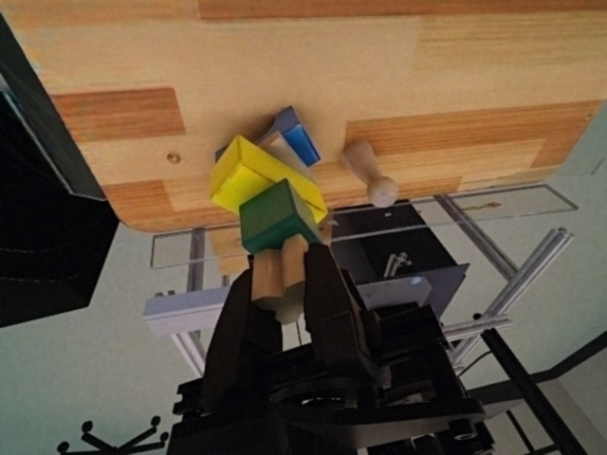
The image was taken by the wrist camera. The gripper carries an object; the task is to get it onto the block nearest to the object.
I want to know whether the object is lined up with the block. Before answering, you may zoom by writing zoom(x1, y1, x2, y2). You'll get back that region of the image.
zoom(170, 190, 340, 360)
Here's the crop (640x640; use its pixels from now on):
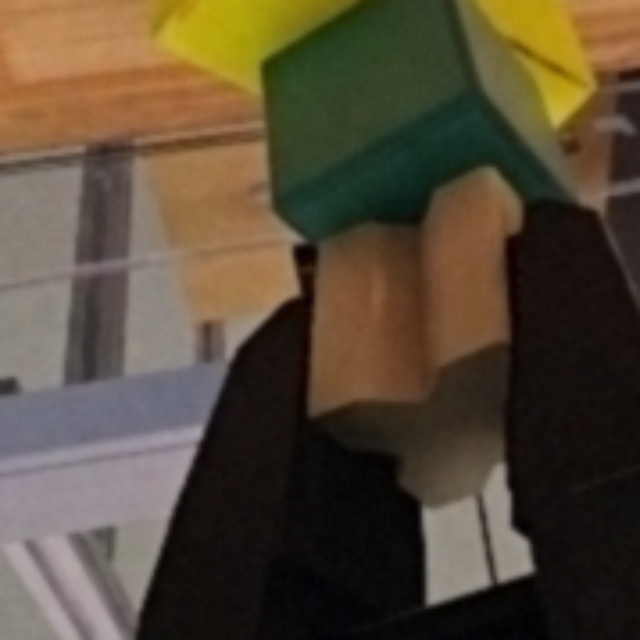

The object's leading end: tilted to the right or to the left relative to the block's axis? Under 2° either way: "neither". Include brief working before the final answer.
Leading end at (455, 259)
20 mm back along its center line: (461, 396)
If it were straight, that would be at (487, 392)
The difference has a component of 25.9 px to the left
At about 9.02 px/mm, that's 25.9 / 9.02 = 2.9 mm
Its tail end leans asin(2.9 / 20) = 8° that way, so its leading end points to the right
Final answer: Right

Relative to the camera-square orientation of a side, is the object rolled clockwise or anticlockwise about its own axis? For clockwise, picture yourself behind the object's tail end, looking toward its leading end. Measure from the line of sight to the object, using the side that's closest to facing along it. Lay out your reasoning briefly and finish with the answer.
Across its leading end, its midline runs from (374, 295) to (542, 221)
Square to the camera, that would run from (355, 264) to (554, 254)
So it's rolled about 31° anticlockwise
Final answer: Anticlockwise

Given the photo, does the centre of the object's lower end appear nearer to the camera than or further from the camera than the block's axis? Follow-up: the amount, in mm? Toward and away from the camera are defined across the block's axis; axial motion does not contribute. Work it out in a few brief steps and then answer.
Leading end at (455, 259), block at (437, 219)
Gap along the axis ≈ 3.3 mm
Pushed straight on, it lands at (451, 239)
Its miss has a component of 22.5 px further from the camera
Scale that way ≈ 5.33 px/mm
Offset = 22.5 / 5.33 = 4.2 mm
Final answer: 4.2 mm further

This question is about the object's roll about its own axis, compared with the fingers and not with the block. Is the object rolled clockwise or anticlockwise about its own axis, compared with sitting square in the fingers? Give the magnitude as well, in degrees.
0°

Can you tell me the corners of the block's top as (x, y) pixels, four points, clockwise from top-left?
(267, 214), (481, 91), (591, 224), (400, 326)

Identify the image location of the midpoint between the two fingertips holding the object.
(456, 310)

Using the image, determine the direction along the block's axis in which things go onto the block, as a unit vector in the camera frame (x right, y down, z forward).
[-0.21, -0.67, 0.71]

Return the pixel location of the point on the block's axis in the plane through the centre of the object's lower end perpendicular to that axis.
(441, 239)
